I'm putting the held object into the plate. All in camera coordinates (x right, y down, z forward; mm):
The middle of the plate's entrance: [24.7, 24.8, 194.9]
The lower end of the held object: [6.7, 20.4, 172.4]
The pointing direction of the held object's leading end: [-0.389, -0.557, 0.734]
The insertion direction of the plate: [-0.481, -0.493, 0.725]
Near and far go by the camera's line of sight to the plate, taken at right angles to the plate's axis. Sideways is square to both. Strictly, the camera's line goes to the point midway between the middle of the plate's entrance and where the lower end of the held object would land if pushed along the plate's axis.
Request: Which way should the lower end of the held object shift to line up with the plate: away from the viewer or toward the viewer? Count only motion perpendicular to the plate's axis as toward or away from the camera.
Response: Away

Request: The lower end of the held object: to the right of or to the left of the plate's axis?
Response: Left

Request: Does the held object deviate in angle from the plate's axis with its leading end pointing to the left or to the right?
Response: Right
